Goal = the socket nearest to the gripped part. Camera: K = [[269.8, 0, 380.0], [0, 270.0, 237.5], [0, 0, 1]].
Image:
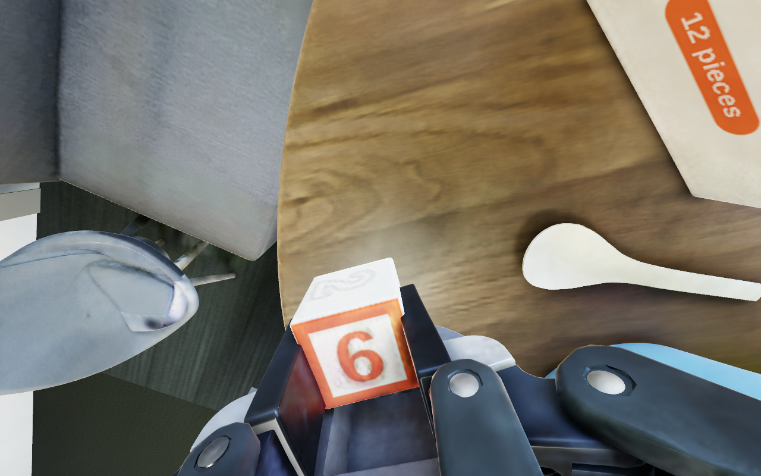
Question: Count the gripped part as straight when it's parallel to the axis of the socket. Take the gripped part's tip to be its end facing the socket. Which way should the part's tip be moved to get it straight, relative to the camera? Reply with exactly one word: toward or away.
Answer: away

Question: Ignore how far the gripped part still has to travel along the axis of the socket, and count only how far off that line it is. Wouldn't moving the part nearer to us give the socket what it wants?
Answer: Yes

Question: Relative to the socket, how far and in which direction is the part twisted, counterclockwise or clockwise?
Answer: It's twisted 2.2° counterclockwise.

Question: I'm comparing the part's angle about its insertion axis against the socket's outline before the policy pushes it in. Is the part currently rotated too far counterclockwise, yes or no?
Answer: Yes.

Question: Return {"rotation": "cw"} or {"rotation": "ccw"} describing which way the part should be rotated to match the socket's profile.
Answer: {"rotation": "cw"}

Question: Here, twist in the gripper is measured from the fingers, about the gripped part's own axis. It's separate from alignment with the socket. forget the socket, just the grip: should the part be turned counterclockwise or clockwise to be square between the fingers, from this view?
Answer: counterclockwise

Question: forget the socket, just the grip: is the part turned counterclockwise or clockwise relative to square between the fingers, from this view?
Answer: clockwise

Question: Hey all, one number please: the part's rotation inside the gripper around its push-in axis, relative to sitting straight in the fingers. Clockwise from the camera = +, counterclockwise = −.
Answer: 2.7°
